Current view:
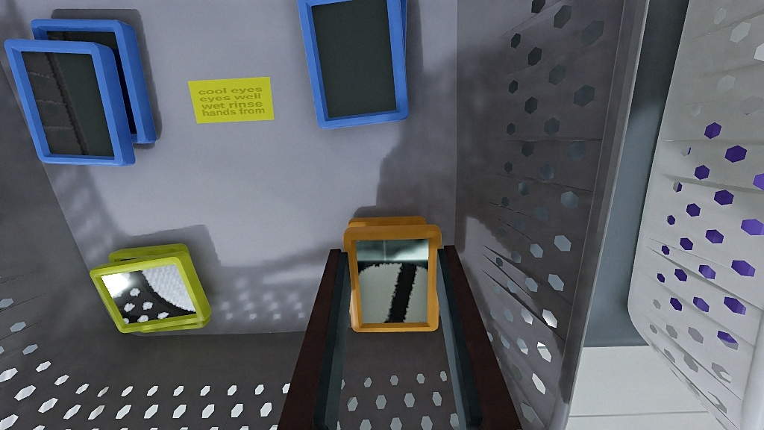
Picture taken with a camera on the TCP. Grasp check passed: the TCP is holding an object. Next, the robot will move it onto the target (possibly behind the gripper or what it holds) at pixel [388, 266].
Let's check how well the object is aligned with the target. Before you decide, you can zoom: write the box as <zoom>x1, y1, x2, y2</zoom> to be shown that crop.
<zoom>310, 150, 500, 340</zoom>
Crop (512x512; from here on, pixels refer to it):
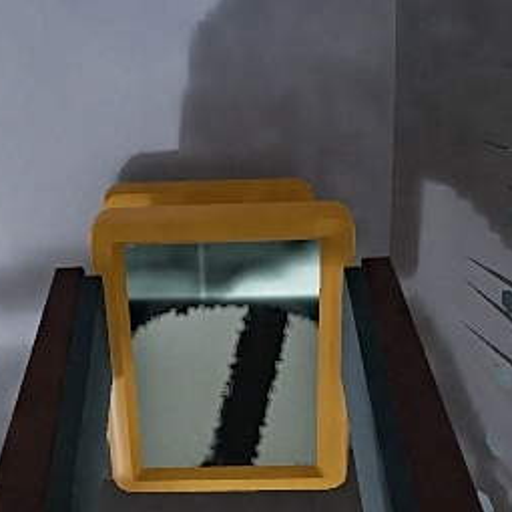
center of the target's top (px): [211, 314]
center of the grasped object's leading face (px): [225, 342]
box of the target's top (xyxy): [100, 186, 316, 429]
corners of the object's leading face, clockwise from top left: [92, 206], [349, 197], [341, 462], [118, 466]
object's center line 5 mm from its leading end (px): [225, 358]
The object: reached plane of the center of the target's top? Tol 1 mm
no
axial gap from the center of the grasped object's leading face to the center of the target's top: 20.8 mm
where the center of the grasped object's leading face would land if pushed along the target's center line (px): [222, 290]
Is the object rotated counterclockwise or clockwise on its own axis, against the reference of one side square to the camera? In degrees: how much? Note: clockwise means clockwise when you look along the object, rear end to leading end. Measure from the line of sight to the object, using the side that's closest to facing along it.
1° counterclockwise
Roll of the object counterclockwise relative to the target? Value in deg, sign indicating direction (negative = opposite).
0
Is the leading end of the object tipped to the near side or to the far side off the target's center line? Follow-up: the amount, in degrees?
4° to the near side
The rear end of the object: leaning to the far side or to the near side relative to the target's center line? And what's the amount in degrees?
4° to the far side
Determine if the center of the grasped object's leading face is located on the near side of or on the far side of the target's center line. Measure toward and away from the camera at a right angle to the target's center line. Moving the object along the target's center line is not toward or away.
near side
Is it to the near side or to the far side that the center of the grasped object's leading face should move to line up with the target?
far side
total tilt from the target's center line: 4°
